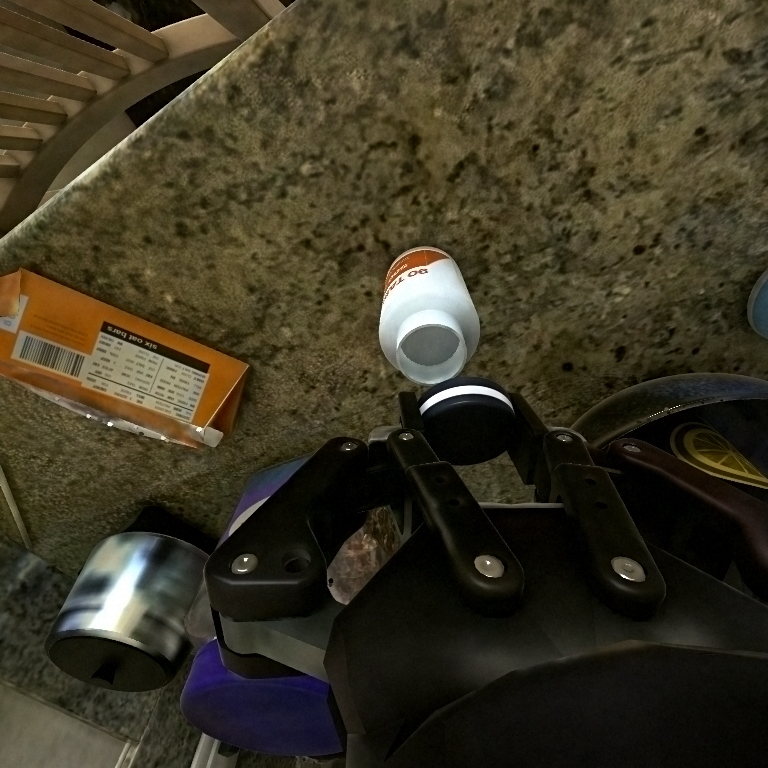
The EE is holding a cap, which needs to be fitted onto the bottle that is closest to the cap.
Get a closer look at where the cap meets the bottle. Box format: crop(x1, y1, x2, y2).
crop(360, 300, 560, 500)
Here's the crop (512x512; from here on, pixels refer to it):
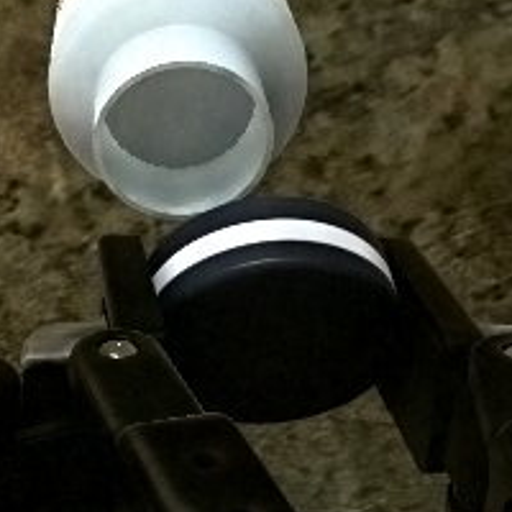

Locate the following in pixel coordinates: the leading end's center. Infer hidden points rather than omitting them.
[261, 283]

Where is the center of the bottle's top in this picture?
[183, 144]

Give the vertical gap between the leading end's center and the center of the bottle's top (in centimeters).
2.28

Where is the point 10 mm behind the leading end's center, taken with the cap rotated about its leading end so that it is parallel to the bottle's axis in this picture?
[268, 321]

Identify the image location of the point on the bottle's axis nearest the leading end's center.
[190, 212]

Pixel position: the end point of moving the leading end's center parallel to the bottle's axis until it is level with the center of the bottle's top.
[246, 210]

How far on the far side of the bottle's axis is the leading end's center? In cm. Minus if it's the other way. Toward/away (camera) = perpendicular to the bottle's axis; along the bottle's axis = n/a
1.56

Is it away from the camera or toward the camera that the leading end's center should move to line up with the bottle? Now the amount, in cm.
1.56 cm toward

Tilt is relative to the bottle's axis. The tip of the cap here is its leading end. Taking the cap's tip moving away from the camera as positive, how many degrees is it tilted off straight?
-12°

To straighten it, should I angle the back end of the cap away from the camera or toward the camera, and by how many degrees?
Toward the camera, 12 degrees
